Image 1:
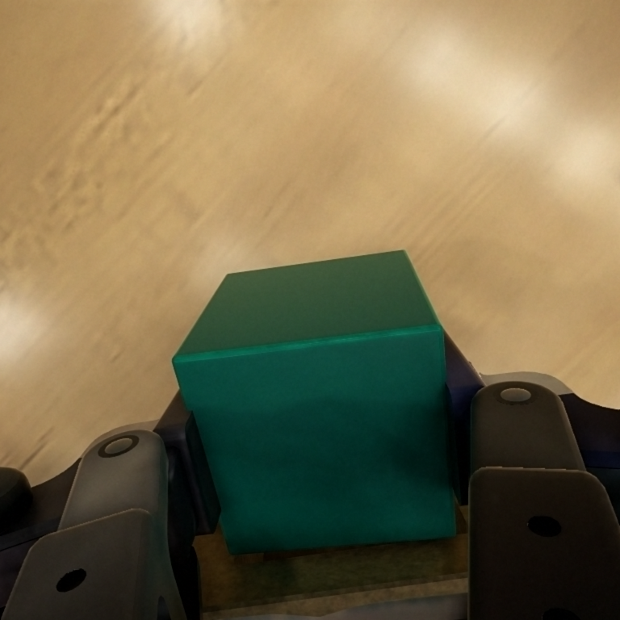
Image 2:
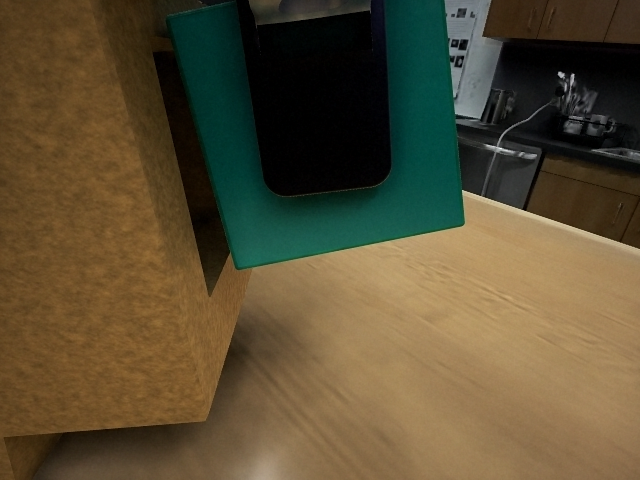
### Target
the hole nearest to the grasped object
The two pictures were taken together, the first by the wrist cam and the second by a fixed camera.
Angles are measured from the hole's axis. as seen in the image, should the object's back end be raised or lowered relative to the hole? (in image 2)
it should be lowered.
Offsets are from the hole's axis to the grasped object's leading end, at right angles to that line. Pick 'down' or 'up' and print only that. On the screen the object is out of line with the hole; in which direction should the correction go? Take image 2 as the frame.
down
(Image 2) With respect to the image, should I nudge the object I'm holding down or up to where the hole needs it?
down
